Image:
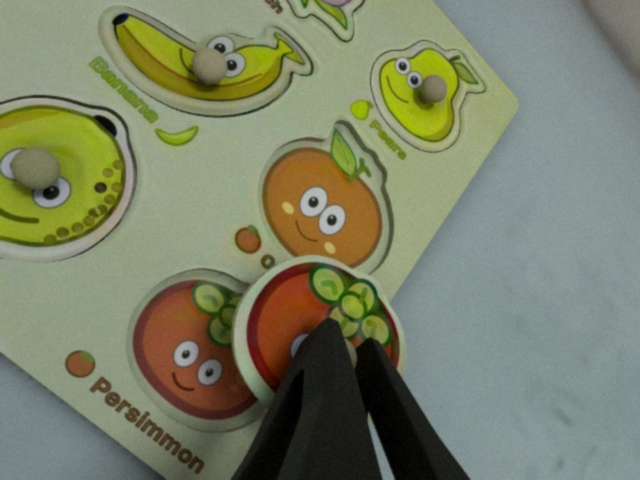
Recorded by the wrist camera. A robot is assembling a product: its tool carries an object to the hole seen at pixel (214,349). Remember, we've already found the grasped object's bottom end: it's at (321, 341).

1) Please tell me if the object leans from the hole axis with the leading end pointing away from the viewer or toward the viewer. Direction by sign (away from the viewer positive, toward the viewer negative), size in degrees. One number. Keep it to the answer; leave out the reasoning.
3
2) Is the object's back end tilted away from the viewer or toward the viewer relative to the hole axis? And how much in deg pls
toward, 3°
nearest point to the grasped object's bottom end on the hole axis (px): (237, 350)
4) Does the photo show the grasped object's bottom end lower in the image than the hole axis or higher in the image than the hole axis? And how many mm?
higher, 2.4 mm
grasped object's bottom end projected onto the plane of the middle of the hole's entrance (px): (286, 342)
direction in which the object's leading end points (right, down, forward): [-0.36, 0.08, 0.93]
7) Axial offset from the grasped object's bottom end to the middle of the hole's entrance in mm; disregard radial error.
Unclear from nearly end-on: roughly 18 to 35 mm. A side view would help.
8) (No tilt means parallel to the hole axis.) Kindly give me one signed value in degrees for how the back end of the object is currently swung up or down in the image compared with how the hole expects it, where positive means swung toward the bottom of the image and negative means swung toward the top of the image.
+7°
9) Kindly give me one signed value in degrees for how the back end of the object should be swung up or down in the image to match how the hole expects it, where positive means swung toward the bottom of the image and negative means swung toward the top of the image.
-7°
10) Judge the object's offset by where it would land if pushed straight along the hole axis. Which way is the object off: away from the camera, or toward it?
away
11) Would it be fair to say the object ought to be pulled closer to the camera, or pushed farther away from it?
pulled
